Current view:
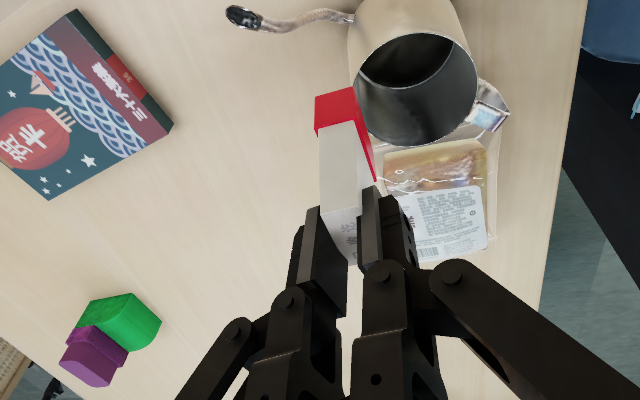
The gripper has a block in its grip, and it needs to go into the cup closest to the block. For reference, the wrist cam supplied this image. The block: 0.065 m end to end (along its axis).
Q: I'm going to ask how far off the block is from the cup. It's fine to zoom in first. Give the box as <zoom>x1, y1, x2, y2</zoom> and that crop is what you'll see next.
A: <zoom>190, 0, 560, 370</zoom>
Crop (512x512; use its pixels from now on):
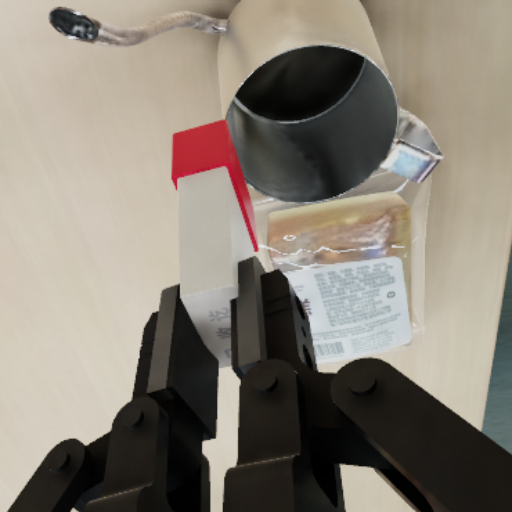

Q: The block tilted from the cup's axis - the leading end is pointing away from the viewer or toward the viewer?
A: Toward

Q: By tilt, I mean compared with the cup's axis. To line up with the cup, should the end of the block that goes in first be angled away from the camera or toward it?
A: away

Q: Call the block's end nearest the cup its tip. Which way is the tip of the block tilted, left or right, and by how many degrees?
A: Left, 3 degrees

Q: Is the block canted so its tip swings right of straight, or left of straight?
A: Left

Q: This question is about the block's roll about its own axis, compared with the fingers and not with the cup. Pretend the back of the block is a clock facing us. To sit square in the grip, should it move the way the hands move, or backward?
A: It should move backward, 11°.

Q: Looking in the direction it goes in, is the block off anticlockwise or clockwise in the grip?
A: clockwise
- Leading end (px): x=215, y=173
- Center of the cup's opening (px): x=309, y=131
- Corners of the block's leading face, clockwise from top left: x=171, y=133, x=226, y=118, x=253, y=208, x=205, y=219
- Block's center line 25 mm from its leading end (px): x=218, y=224
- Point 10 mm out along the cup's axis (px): x=312, y=144
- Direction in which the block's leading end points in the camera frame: [0.00, -0.74, 0.67]
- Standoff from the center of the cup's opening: 30.1 mm
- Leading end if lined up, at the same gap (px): x=318, y=173
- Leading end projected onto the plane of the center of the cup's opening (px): x=217, y=131
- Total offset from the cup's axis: 33.9 mm
